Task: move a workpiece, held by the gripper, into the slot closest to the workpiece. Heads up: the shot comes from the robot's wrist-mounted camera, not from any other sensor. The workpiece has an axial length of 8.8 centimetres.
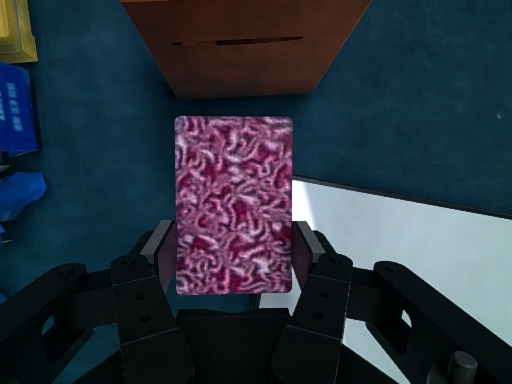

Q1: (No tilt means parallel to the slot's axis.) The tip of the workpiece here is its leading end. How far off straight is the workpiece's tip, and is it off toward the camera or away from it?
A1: 4°, toward the camera
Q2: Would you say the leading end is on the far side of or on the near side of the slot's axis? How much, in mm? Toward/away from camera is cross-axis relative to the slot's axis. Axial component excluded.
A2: Far side, 10.4 mm
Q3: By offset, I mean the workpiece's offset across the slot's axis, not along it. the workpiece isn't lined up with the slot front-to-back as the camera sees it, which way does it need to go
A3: forward, toward the camera
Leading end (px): (234, 116)
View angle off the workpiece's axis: 78°
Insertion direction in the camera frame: [-0.08, -1.00, 0.03]
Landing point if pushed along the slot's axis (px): (229, 53)
